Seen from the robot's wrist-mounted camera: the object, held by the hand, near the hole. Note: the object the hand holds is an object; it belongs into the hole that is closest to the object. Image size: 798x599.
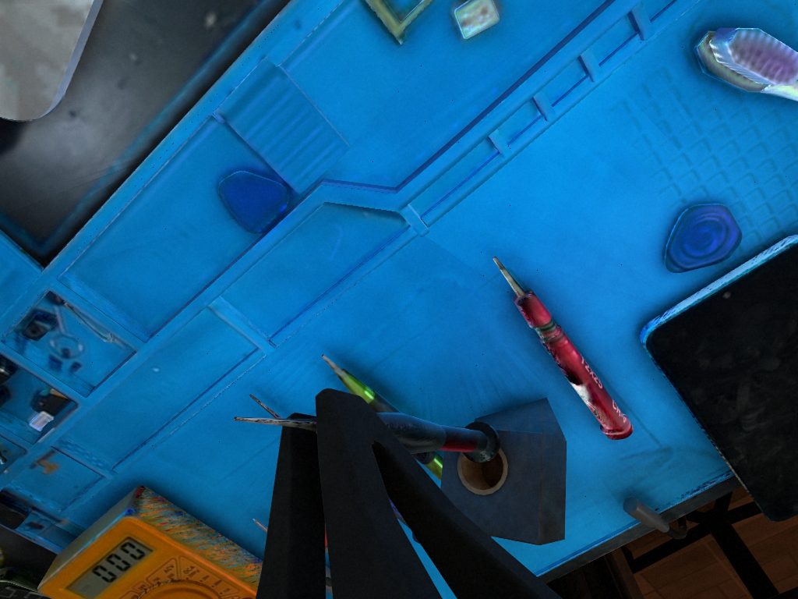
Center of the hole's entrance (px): (481, 466)
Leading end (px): (482, 442)
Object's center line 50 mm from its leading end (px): (420, 436)
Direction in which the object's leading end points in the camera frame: [0.50, 0.26, 0.83]
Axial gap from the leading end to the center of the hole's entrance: 3 mm
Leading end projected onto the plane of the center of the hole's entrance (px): (485, 442)
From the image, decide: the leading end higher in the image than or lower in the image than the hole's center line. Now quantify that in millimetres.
Higher, 9 mm
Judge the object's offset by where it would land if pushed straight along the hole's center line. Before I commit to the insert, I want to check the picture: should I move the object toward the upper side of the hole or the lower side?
Move it toward the lower side in the picture.
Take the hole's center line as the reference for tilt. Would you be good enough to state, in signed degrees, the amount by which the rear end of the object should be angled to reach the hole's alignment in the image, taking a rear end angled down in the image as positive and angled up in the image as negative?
-3°
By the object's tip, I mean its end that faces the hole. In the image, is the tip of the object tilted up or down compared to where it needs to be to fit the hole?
up
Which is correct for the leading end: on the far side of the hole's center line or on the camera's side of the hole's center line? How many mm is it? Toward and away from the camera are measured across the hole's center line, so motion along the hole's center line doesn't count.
0 mm
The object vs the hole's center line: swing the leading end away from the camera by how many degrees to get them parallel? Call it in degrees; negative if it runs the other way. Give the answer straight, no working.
-1
